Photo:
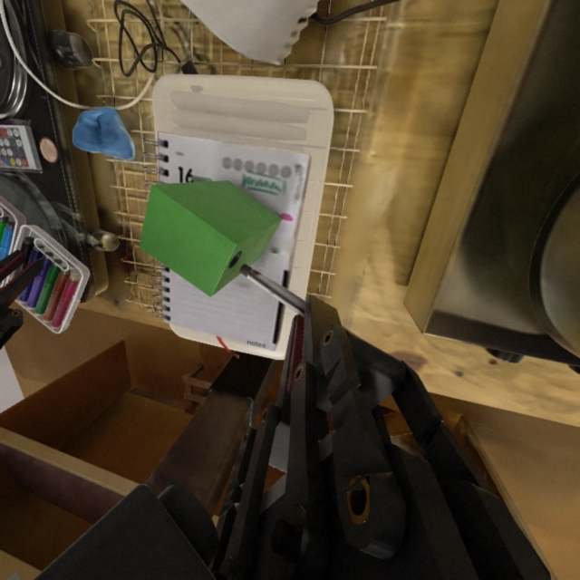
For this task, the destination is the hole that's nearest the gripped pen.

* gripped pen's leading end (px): [241, 267]
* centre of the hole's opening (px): [235, 259]
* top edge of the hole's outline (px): [240, 252]
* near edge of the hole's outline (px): [233, 258]
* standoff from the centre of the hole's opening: 0.005 m
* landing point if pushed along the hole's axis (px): [235, 263]
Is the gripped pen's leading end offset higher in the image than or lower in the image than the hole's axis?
lower
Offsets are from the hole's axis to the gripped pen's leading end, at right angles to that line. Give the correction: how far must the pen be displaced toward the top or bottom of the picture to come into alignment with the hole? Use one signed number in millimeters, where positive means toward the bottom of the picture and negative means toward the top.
-2 mm
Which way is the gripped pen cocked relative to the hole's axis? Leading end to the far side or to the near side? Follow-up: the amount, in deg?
far side, 1°
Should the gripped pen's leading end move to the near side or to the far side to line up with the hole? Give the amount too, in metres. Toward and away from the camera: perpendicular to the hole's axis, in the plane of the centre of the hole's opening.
Unclear from this view: probably between 0.015 m to the near side and 0.003 m to the near side. A closer look or another angle would help.
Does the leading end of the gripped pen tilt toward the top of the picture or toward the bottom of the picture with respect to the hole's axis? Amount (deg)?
down, 2°
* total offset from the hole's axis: 0.006 m
